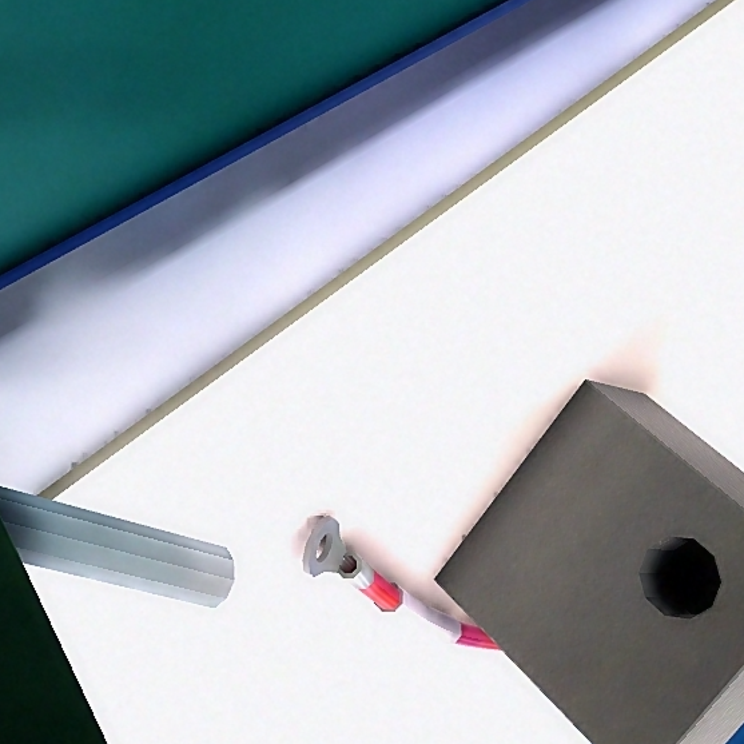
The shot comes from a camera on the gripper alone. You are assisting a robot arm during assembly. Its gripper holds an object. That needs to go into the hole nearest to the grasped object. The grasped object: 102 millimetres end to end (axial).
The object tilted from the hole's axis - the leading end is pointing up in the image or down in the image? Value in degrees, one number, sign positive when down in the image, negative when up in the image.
+11

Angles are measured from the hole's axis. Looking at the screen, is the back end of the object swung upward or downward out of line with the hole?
upward

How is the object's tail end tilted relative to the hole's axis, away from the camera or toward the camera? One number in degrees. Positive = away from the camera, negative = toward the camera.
+12

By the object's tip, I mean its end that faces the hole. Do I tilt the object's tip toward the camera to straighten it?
No.

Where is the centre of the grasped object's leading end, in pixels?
(223, 579)

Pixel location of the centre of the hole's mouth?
(679, 577)

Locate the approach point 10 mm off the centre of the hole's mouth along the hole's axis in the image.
(650, 577)

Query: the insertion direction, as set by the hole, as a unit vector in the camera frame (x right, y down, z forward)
[0.67, 0.17, 0.72]

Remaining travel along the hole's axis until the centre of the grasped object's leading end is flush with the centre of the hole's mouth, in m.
0.1019 m

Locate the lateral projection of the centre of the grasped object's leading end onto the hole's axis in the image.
(227, 578)

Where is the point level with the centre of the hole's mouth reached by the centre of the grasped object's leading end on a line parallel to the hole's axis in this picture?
(675, 577)
